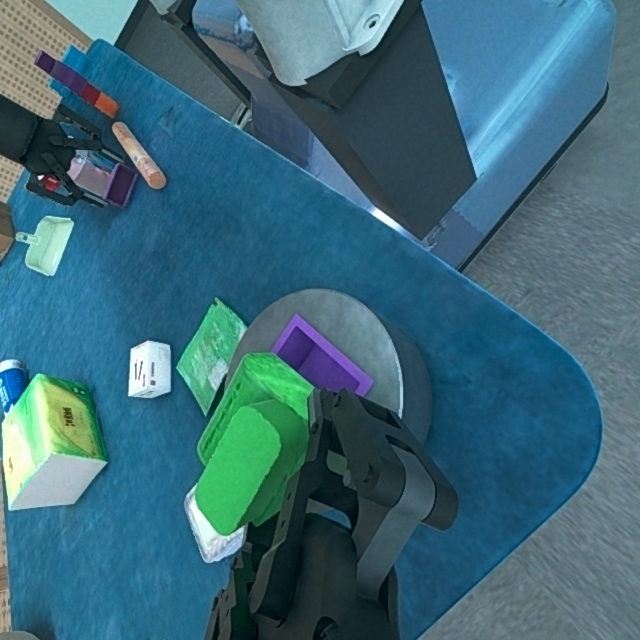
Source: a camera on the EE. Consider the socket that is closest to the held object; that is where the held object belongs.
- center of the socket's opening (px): [298, 391]
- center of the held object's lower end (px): [284, 423]
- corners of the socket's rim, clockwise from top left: [296, 325], [360, 383], [300, 466], [247, 398]
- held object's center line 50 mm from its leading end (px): [226, 442]
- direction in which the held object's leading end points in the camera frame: [0.48, 0.06, 0.87]
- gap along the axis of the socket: 17 mm
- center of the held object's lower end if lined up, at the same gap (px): [282, 389]
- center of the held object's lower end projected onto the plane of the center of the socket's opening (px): [299, 423]
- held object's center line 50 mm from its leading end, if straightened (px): [222, 423]

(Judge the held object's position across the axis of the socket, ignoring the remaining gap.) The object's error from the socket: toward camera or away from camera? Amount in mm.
Toward camera, 3 mm.

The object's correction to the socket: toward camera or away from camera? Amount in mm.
Away from camera, 3 mm.

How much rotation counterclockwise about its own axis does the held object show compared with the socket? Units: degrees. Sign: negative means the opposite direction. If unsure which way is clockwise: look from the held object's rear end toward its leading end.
2.3

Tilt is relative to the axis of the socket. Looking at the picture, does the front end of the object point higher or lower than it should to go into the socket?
higher

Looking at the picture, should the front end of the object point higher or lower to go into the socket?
lower

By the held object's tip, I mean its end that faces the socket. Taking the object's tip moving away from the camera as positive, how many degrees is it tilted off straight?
4.3°

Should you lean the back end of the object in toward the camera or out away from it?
away

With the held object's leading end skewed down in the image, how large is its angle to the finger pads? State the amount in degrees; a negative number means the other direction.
-0.3
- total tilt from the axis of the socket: 11.2°
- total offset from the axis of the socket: 21 mm
